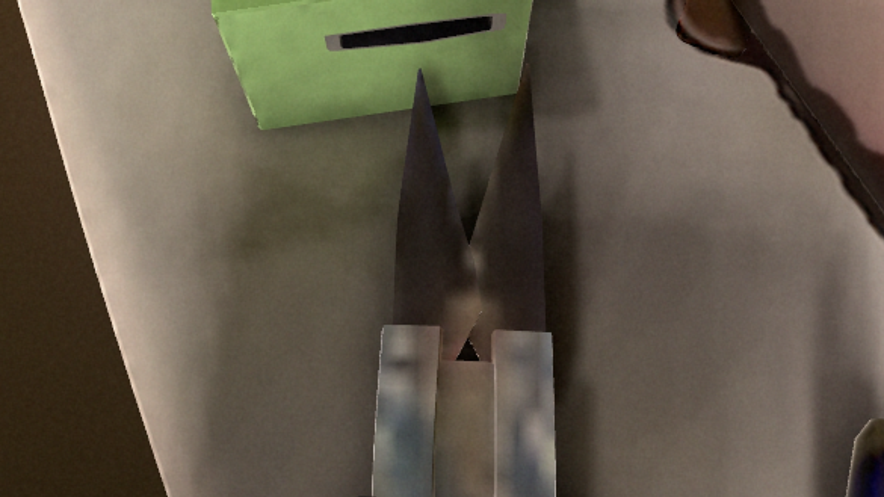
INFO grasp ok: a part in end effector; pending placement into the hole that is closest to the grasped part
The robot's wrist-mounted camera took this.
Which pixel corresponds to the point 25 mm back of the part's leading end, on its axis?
(471, 223)
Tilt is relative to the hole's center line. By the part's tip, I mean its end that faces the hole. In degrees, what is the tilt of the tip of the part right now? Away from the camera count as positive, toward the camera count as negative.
-7°
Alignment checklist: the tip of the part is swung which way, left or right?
right
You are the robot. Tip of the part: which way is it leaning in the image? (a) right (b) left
a
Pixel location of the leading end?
(473, 65)
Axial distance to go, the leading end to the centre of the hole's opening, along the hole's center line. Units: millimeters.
7.1 mm
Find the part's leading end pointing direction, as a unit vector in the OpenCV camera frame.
[0.03, -0.98, 0.20]
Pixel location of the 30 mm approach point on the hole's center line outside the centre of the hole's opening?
(446, 207)
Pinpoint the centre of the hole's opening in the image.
(416, 33)
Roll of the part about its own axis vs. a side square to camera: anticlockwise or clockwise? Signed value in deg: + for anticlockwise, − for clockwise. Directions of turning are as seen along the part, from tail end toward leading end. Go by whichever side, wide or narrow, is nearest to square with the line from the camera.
-1
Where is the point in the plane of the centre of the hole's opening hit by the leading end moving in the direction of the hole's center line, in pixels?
(466, 27)
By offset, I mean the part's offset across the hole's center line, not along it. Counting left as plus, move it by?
7.8 mm
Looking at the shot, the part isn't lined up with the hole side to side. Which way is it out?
Right
